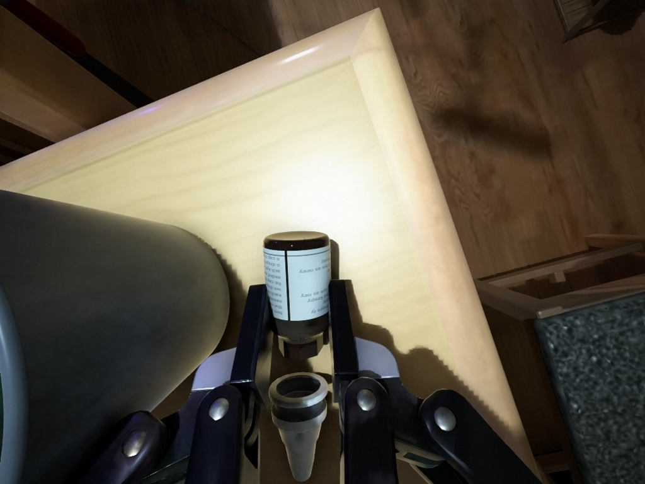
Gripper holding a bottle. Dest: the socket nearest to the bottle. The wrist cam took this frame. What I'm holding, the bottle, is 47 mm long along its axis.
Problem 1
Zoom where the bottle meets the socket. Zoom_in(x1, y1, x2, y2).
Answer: zoom_in(150, 130, 430, 410)
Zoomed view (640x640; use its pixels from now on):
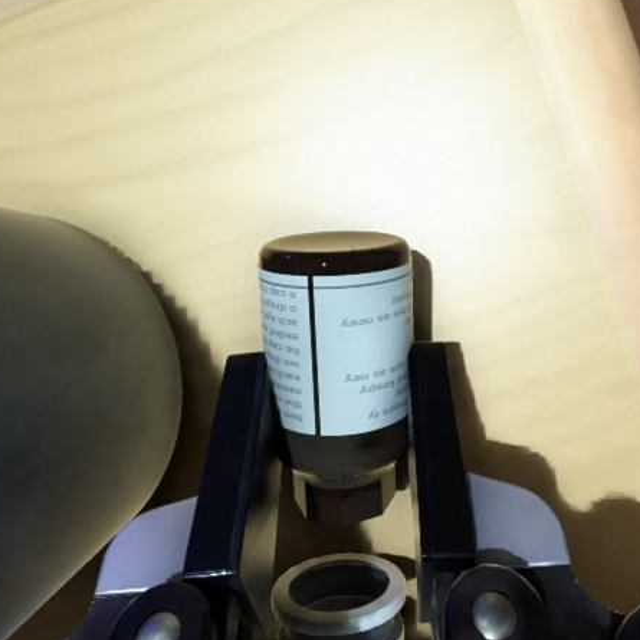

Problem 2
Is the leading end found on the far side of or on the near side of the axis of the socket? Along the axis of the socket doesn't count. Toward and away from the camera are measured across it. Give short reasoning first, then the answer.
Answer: Leading end at [345, 496], socket at [339, 583]
Gap along the axis ≈ 17.0 mm
Pushed straight in, it lands at [349, 590]
Its miss has a component of 7.6 px to the near side
Scale that way ≈ 2.81 px/mm
Offset = 7.6 / 2.81 = 2.7 mm
Answer: Near side

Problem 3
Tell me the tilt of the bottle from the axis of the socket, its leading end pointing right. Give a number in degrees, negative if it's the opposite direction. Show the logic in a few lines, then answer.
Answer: Leading end at [345, 496]
30 mm back along its center line: [338, 338]
If it were straight, that would be at [338, 331]
The difference has a component of 0.6 px left
At about 5.64 px/mm, that's 0.6 / 5.64 = 0.1 mm
Its back end leans asin(0.1 / 30) = 0° that way
Answer: 0

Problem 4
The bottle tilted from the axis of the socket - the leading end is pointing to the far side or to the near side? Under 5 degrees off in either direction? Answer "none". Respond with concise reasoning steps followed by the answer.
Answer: If it were straight, the bottle would be seen about 70° from end-on
It's seen about 59° from end-on
Its back end leans 70 - 59 = 11° to the near side, so its leading end points to the far side
Answer: Far side

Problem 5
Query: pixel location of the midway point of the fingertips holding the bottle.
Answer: [341, 378]

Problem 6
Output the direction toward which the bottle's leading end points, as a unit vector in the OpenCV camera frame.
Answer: [0.03, 0.98, 0.18]

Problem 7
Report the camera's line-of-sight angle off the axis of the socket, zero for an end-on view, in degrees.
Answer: 63 degrees

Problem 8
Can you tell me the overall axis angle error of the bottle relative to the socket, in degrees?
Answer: 11 degrees
